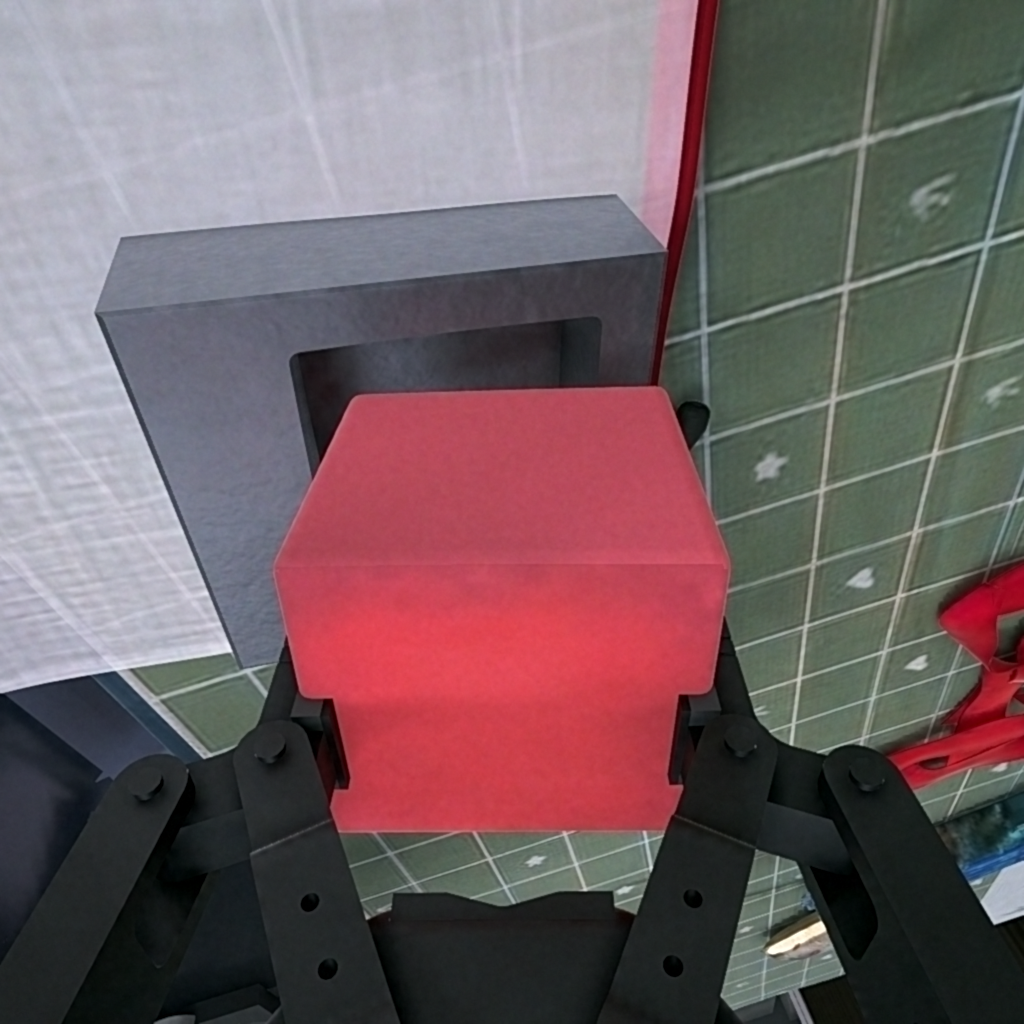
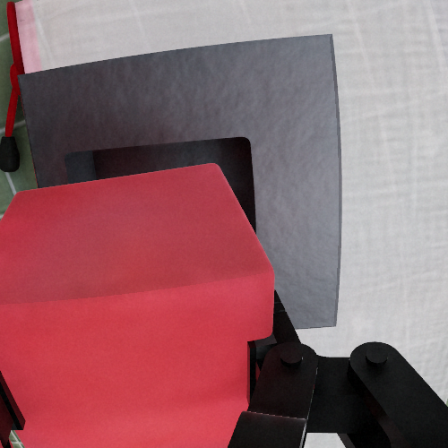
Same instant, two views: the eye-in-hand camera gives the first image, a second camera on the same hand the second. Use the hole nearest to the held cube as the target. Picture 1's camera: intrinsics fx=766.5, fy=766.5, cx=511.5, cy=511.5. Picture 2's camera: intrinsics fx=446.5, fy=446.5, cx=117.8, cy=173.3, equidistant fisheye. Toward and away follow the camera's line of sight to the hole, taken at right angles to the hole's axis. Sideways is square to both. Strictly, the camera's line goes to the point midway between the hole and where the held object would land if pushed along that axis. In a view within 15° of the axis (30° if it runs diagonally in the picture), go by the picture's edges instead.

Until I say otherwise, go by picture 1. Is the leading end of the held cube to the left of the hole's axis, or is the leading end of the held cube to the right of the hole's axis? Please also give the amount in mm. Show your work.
Leading end at (508, 513), hole at (456, 456)
Gap along the axis ≈ 25.8 mm
Pushed straight in, it lands at (487, 451)
Its miss has a component of 30.6 px to the right
Scale that way ≈ 3.64 px/mm
Offset = 30.6 / 3.64 = 8.4 mm
Answer: 8.4 mm right
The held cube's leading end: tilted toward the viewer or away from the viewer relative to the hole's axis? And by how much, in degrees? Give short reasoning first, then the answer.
If it were straight, the held cube would be seen about 44° from end-on
It's seen about 34° from end-on
Its tail end leans 44 - 34 = 10° toward the viewer, so its leading end points away from the viewer
Answer: 10 degrees away
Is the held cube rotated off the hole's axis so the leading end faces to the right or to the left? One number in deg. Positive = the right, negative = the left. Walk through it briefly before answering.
Leading end at (508, 513)
50 mm back along its center line: (506, 655)
If it were straight, that would be at (562, 674)
The difference has a component of 47.8 px to the left
At about 4.97 px/mm, that's 47.8 / 4.97 = 9.6 mm
Its tail end leans asin(9.6 / 50) = 11° that way, so its leading end points to the right
Answer: 11
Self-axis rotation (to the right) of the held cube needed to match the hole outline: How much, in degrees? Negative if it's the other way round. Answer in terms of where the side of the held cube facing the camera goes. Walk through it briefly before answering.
Across its leading end, its midline runs from (365, 515) to (651, 511)
Matched to the hole, that would run from (365, 515) to (651, 511)
So it's rolled about 0°
Answer: 0
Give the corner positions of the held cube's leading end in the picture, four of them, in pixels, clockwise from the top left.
(346, 388), (664, 383), (640, 616), (381, 618)
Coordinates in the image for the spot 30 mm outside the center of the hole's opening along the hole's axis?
(478, 530)
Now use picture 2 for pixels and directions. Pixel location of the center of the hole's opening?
(163, 232)
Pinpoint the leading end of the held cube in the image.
(129, 260)
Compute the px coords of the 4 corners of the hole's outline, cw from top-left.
(62, 153), (250, 135), (259, 306), (92, 307)
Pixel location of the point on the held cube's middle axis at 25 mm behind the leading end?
(129, 301)
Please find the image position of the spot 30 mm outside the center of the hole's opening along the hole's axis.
(149, 264)
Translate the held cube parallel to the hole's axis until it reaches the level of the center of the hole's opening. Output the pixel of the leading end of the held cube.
(144, 233)
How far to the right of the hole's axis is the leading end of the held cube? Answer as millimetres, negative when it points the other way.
-7.2
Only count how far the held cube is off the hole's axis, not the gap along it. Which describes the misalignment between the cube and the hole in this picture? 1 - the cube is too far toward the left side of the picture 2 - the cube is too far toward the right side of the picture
1
